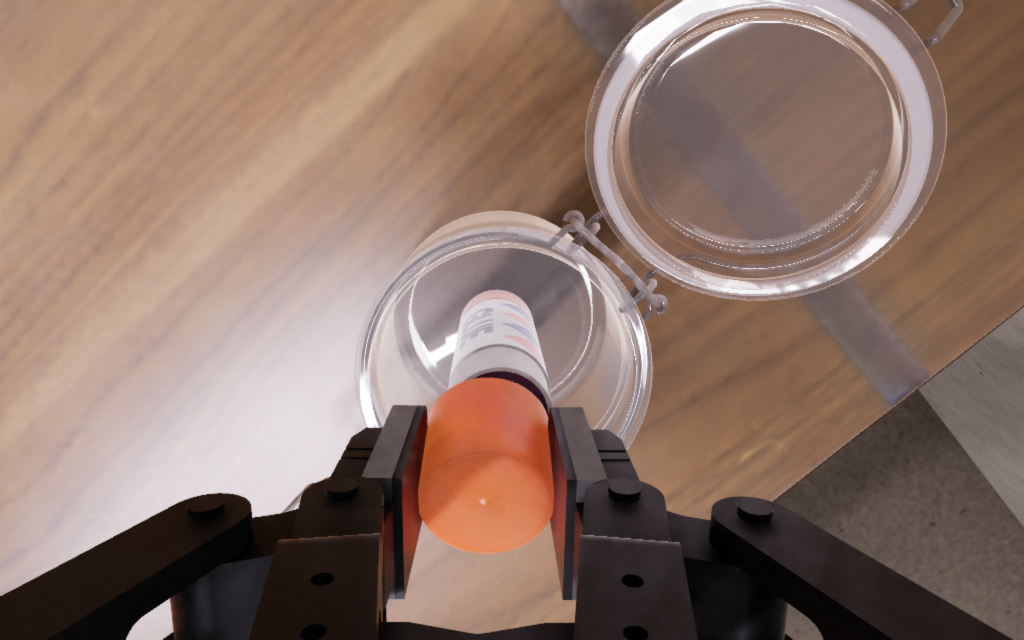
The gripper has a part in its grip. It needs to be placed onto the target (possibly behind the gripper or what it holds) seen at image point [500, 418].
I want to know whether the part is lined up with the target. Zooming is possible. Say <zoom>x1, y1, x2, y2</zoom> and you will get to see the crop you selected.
<zoom>350, 330, 610, 590</zoom>
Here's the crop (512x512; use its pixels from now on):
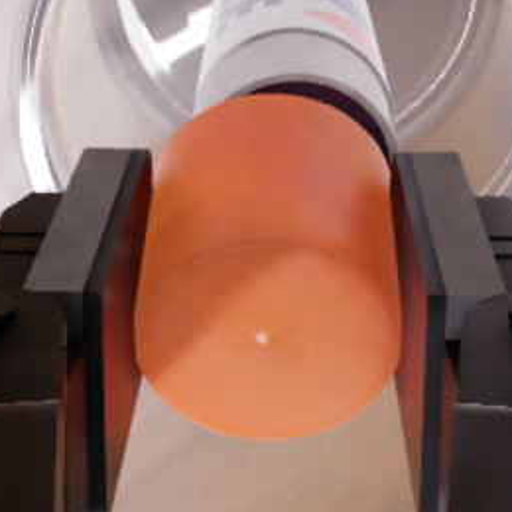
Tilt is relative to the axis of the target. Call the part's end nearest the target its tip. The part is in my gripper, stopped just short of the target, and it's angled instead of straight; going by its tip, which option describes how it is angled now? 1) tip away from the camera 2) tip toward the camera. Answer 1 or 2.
2
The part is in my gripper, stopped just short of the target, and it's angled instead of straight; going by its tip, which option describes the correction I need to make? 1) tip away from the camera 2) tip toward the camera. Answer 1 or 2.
1
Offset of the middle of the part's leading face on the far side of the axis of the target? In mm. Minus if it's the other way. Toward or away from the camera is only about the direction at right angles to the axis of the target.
-0.5
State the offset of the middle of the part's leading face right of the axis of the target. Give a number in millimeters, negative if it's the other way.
-2.7
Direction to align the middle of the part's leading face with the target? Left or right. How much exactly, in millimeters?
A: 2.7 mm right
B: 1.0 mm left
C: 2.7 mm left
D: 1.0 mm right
A
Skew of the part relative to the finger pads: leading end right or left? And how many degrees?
0°
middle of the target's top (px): [295, 175]
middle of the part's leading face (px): [272, 195]
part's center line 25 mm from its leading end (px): [267, 347]
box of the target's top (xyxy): [189, 73, 401, 272]
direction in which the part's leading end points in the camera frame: [-0.01, -0.46, 0.89]
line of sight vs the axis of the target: 20°
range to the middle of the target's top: 17.2 cm
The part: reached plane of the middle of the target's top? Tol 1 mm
no
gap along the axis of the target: 7.7 mm
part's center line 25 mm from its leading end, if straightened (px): [271, 289]
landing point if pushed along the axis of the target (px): [272, 171]
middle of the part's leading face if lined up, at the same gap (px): [296, 199]
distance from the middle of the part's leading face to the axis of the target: 2.8 mm
